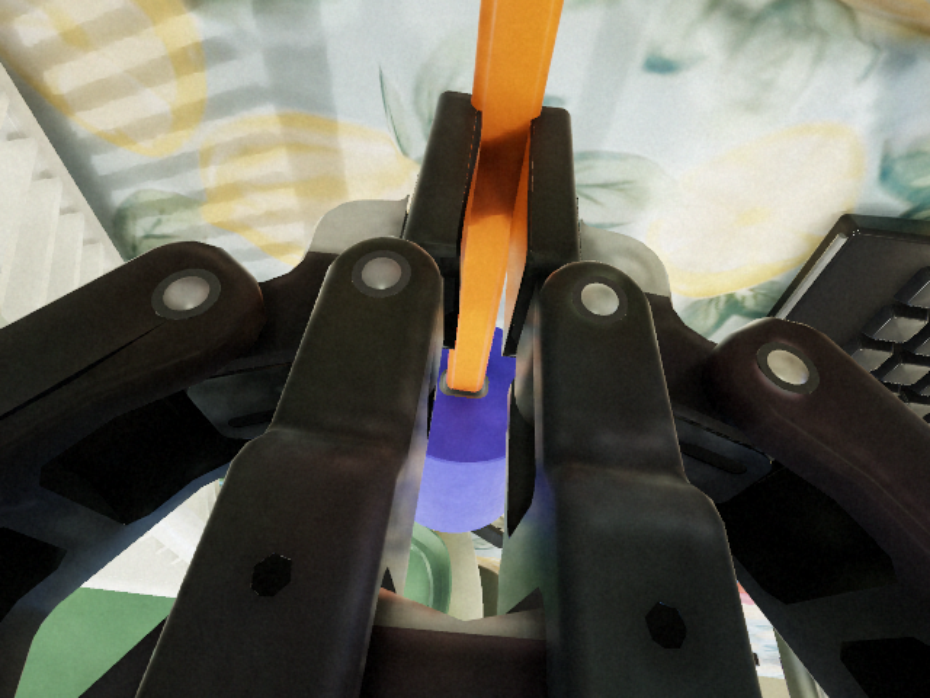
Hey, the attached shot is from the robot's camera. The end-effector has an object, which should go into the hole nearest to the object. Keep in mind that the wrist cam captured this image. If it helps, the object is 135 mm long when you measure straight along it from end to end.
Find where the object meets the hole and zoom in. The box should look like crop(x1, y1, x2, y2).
crop(400, 280, 550, 430)
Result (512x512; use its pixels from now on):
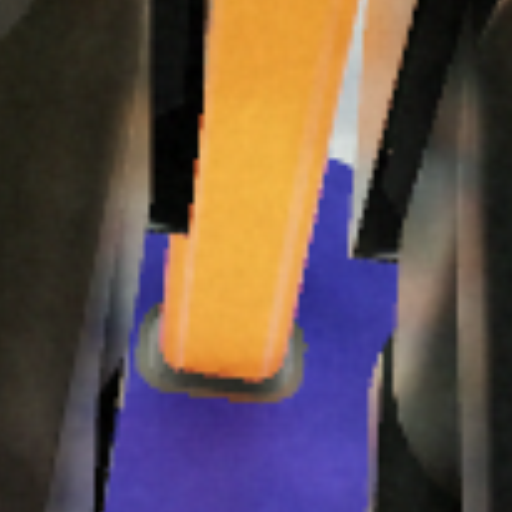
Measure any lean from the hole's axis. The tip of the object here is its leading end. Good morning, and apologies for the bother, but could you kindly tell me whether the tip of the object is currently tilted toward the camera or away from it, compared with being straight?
Away
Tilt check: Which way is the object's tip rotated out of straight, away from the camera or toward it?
The tip is rotated 5° away from the camera.
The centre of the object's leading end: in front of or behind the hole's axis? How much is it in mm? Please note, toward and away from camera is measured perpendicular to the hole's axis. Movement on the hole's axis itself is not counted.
2 mm in front
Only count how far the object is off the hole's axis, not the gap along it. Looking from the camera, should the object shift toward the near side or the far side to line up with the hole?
Far side
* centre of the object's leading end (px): (221, 351)
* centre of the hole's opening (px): (221, 350)
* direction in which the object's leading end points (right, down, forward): [-0.08, 0.57, 0.82]
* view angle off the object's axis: 31°
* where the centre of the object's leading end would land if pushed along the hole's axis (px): (220, 363)
